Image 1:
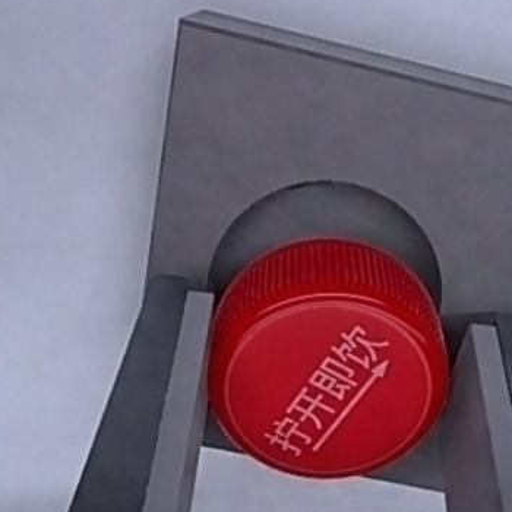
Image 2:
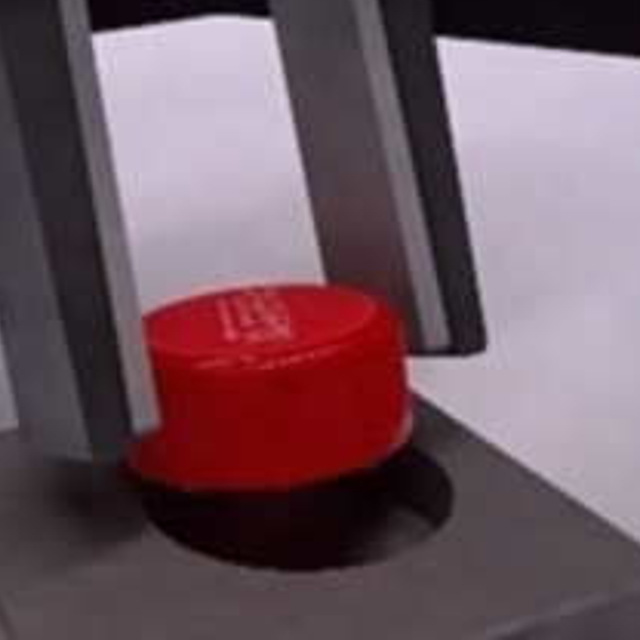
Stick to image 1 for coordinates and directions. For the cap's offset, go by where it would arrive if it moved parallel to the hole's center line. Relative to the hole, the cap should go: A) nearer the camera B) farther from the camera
A
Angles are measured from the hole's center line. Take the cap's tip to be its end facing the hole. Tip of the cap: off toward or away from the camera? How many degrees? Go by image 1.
Toward, 7°
